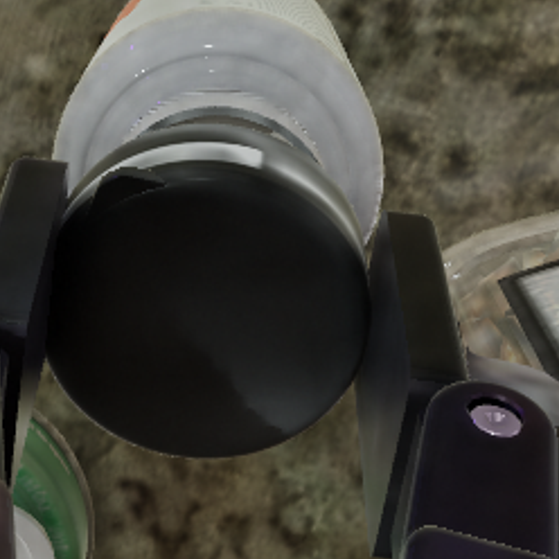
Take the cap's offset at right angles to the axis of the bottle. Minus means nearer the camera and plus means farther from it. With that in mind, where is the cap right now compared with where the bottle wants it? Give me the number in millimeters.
+3.5 mm
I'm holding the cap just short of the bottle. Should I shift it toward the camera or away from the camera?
I should shift it toward the camera.
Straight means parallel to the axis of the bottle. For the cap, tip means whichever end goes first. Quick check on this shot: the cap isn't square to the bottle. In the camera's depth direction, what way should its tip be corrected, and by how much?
Away from the camera, 12°
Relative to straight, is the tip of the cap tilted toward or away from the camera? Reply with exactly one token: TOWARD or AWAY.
TOWARD
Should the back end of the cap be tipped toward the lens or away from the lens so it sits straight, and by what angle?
Toward the lens, 12°
